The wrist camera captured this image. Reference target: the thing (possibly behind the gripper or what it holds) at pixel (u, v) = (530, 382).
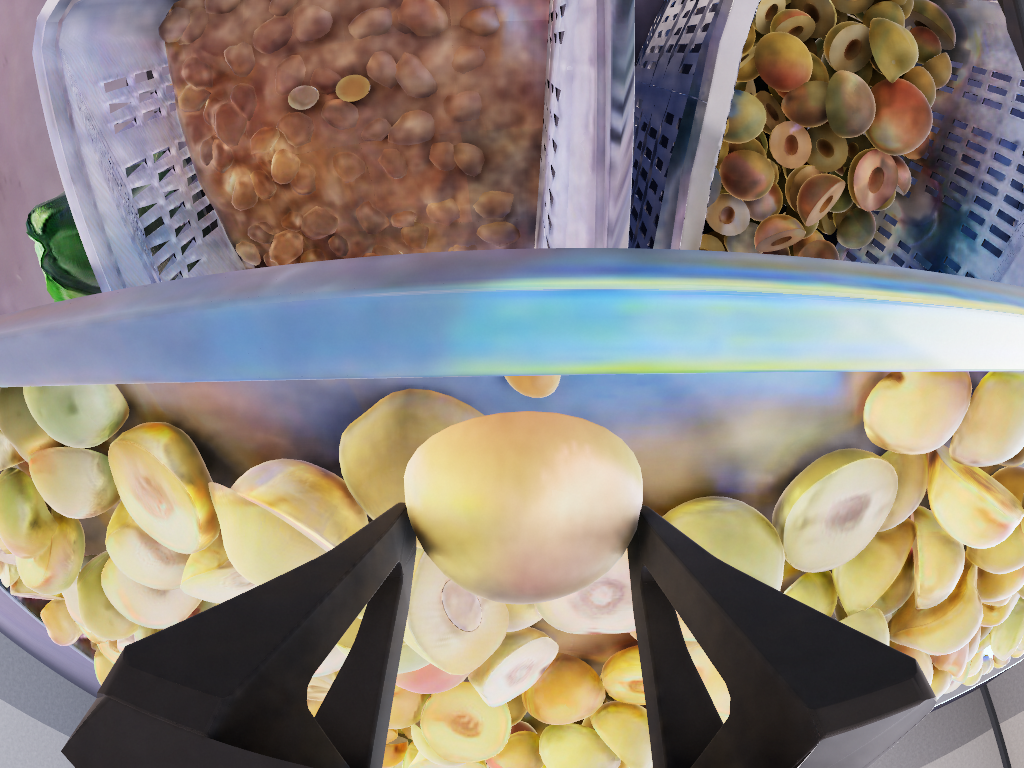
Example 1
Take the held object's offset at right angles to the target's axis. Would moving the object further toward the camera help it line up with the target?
No

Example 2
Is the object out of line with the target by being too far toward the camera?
Yes

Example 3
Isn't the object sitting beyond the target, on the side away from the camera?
No

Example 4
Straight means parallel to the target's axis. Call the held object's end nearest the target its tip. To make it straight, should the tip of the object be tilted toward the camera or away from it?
The tip should be tilted 5° away from the camera.

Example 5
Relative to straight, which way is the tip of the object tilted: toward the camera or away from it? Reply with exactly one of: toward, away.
toward

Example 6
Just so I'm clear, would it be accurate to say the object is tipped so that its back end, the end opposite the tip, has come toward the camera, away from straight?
No

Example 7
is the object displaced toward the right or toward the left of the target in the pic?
toward the left

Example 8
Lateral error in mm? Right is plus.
-1.9 mm
